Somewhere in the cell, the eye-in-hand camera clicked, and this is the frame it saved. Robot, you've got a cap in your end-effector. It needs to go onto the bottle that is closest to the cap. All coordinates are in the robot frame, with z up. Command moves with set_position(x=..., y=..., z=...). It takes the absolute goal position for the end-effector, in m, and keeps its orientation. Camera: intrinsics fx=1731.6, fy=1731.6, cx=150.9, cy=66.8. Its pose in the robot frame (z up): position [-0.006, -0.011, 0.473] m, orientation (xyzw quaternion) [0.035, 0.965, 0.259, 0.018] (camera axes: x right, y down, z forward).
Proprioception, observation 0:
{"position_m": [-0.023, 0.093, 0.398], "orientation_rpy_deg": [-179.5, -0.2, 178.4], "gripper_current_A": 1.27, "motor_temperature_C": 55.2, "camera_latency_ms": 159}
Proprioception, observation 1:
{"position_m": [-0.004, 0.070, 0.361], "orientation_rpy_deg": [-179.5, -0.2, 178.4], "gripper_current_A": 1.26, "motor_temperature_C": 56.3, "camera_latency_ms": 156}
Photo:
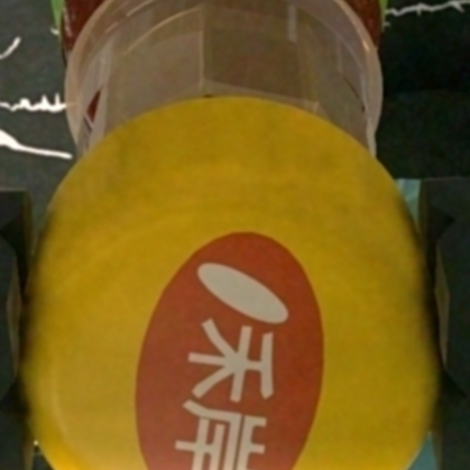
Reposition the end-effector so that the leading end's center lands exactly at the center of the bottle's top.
set_position(x=-0.004, y=0.072, z=0.348)
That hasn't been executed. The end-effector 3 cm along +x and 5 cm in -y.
set_position(x=0.026, y=0.020, z=0.361)
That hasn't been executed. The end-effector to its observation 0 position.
set_position(x=-0.023, y=0.093, z=0.398)
